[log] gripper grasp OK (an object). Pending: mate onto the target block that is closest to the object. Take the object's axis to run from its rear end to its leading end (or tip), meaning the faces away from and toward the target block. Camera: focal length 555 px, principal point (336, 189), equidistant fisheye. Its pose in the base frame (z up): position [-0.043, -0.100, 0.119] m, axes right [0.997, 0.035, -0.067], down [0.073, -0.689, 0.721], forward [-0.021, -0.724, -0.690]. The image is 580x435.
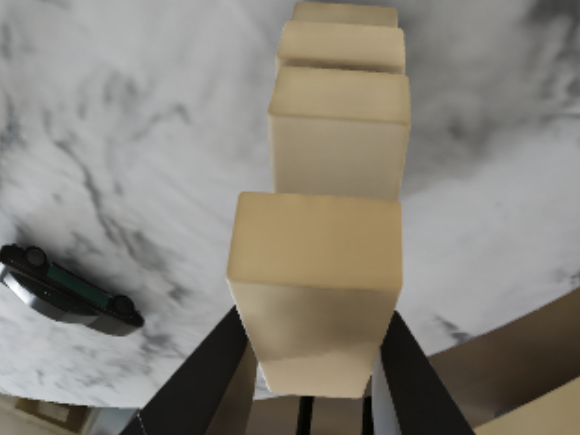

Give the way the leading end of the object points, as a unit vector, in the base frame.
[-0.03, 0.19, -0.98]

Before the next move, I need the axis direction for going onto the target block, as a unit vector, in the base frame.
[0.00, 0.00, -1.00]

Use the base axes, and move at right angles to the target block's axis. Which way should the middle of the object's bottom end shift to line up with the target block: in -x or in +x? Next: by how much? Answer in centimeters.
+x, 0.2 cm

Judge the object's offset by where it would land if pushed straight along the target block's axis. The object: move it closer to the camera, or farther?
Farther

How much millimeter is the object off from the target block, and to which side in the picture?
2 mm to the left

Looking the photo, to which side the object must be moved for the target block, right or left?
Right

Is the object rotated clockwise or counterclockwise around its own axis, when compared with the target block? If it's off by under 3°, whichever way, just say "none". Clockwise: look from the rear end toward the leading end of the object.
none

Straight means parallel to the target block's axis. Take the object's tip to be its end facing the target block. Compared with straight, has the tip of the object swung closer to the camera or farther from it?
closer

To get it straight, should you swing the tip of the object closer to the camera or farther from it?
farther

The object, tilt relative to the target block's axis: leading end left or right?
left

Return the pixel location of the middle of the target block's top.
(332, 249)

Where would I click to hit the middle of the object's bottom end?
(319, 290)

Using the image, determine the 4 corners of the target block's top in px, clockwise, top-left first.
(264, 111), (413, 122), (375, 334), (281, 327)

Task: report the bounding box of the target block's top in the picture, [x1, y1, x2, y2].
[264, 111, 413, 334]

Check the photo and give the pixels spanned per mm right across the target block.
4.6

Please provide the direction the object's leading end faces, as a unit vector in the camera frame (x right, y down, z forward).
[0.05, -0.84, 0.54]

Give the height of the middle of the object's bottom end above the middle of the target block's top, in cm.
1.3 cm

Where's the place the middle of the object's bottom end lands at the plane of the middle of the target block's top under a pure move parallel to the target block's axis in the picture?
(324, 240)

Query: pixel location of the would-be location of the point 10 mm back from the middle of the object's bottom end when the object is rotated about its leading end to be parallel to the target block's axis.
(314, 334)
